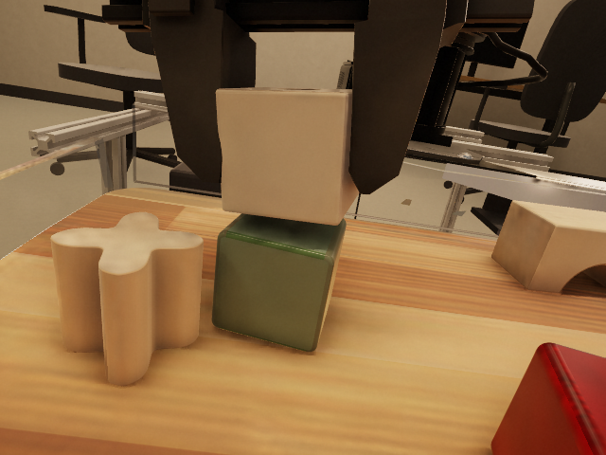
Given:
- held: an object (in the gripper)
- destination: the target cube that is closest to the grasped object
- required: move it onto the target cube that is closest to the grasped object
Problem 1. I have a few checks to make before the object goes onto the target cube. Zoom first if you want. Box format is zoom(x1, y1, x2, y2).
zoom(150, 50, 460, 360)
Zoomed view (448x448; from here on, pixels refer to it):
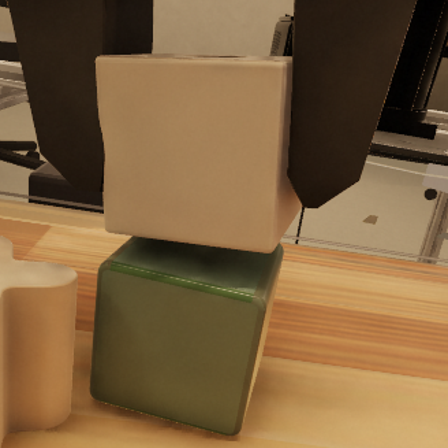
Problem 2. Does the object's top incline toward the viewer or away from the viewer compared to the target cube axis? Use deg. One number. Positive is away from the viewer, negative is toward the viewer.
1.1
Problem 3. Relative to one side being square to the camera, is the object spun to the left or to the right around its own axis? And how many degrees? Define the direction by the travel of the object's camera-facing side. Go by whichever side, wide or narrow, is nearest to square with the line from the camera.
left, 18.4°
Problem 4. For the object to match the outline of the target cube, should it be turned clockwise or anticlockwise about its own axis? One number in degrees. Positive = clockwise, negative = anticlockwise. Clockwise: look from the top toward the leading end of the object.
-5.7
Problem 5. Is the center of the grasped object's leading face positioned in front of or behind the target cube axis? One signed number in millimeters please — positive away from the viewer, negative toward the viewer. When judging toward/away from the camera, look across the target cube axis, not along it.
3.2
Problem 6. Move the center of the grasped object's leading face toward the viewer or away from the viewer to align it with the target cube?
toward
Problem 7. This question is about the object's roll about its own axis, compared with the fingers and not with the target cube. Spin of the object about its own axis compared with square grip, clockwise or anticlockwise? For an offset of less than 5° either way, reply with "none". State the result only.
clockwise
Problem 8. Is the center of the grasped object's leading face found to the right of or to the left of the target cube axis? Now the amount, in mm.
right, 1.0 mm
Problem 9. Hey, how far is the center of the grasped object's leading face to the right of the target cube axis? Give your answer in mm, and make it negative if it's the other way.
1.0
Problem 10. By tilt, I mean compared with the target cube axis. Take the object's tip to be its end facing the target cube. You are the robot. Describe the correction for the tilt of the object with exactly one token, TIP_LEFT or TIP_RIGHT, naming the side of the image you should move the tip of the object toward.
TIP_LEFT
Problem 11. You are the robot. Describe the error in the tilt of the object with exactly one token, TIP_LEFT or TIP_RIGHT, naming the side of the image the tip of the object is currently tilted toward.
TIP_RIGHT
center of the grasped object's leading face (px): [211, 219]
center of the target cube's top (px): [201, 249]
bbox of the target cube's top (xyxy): [97, 212, 285, 300]
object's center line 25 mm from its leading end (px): [213, 81]
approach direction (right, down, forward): [-0.15, 0.91, 0.38]
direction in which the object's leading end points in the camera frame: [-0.02, 0.93, 0.36]
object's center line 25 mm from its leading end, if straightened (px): [232, 83]
